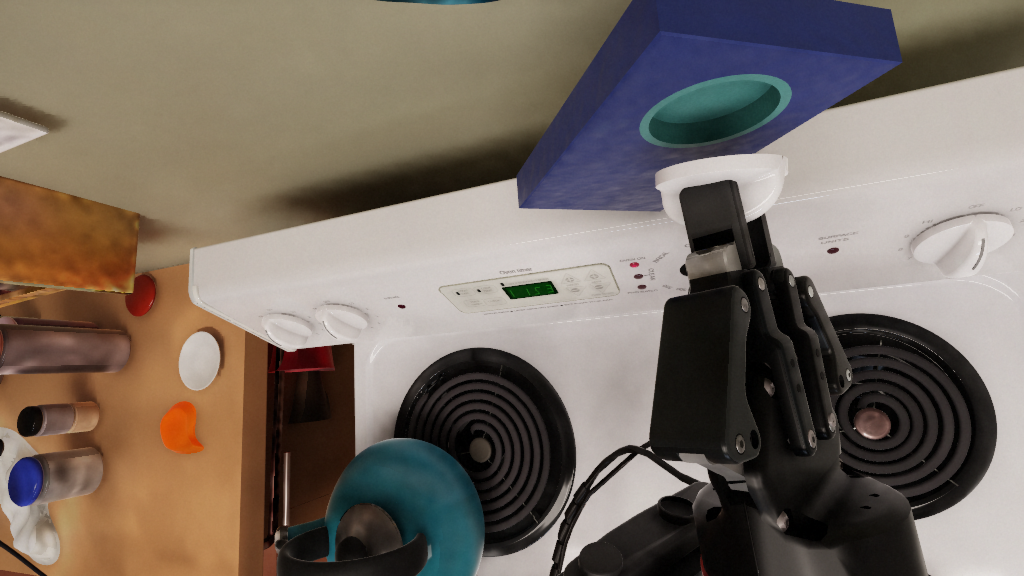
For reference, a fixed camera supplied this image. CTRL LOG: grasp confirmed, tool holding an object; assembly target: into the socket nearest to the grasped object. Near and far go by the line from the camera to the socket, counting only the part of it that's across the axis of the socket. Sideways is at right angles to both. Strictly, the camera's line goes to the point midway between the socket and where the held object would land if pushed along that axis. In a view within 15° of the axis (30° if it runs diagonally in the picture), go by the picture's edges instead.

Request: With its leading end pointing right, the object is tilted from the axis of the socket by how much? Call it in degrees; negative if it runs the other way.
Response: 6
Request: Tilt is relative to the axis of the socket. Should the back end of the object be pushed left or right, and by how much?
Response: Right, 6°
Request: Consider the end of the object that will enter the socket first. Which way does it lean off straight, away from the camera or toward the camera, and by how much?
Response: Toward the camera, 10°
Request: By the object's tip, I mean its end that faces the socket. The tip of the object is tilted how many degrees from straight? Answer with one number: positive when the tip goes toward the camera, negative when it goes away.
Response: +10°
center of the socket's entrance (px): (711, 116)
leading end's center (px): (718, 168)
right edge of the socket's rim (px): (780, 98)
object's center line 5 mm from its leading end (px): (718, 180)
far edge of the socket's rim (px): (715, 140)
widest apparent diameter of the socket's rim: 136 px
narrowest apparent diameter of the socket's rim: 54 px
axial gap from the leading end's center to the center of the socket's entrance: 23.6 mm
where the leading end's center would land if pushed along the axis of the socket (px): (710, 115)
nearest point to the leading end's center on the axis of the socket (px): (719, 168)
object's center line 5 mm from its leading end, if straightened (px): (719, 180)
